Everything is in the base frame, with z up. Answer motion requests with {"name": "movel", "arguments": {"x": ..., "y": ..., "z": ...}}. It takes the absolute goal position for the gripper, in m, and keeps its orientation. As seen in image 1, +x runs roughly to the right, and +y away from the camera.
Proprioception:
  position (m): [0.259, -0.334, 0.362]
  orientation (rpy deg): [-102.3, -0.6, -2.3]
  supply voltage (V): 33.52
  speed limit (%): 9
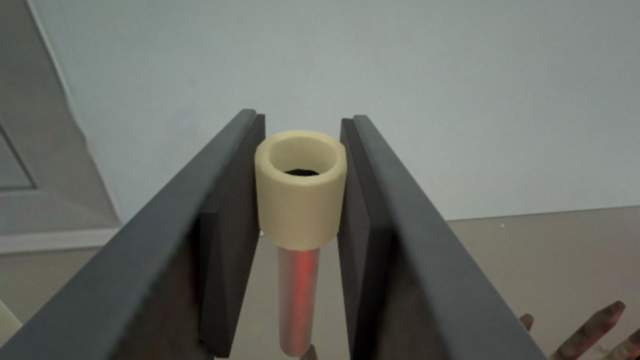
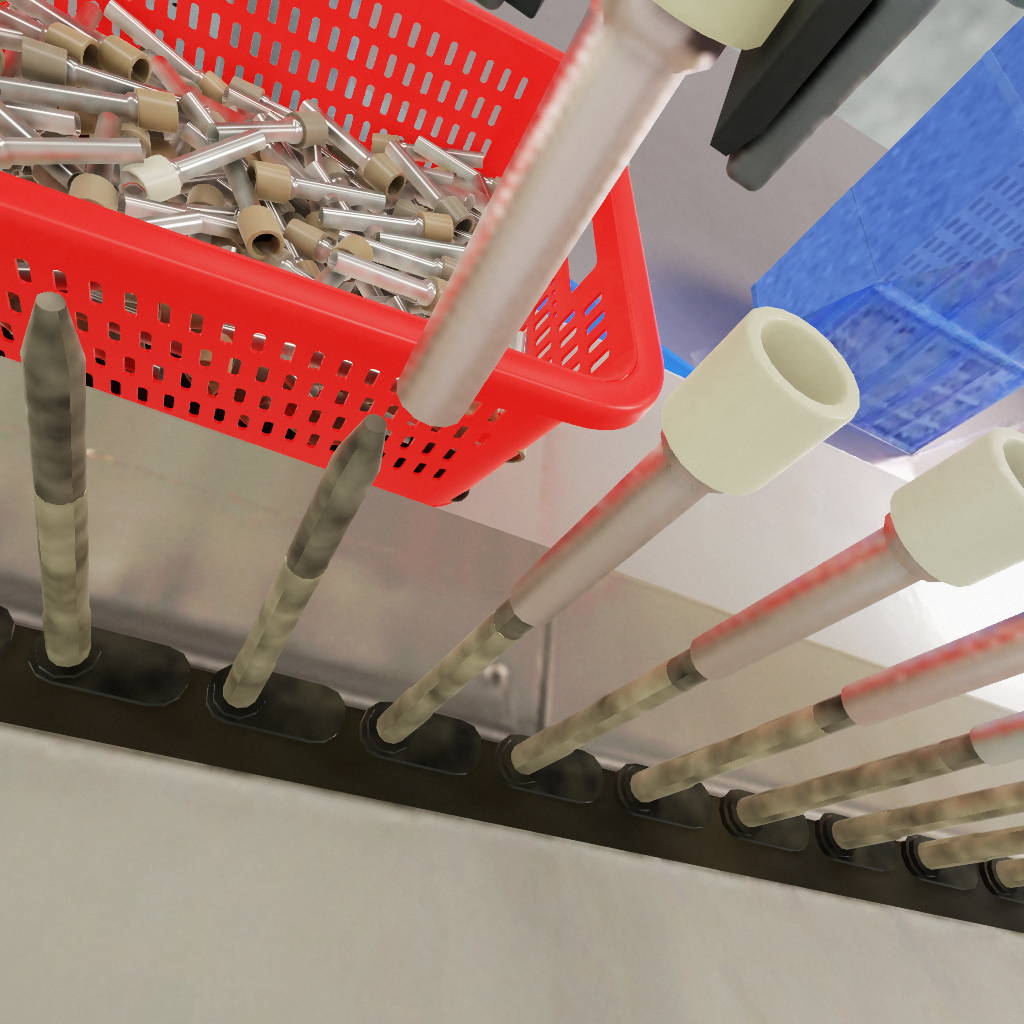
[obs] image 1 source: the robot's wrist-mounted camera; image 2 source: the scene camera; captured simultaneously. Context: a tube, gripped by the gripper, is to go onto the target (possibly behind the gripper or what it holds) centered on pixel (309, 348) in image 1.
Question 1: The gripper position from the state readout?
[0.259, -0.334, 0.362]

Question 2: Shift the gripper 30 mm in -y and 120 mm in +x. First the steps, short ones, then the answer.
Now at [0.259, -0.334, 0.362]
Move by [0.120, -0.030, 0.000]
x: 0.259 + 0.120 = 0.379
y: -0.334 - 0.030 = -0.364
z: 0.362 + 0.000 = 0.362
Final answer: {"name": "movel", "arguments": {"x": 0.379, "y": -0.364, "z": 0.362}}
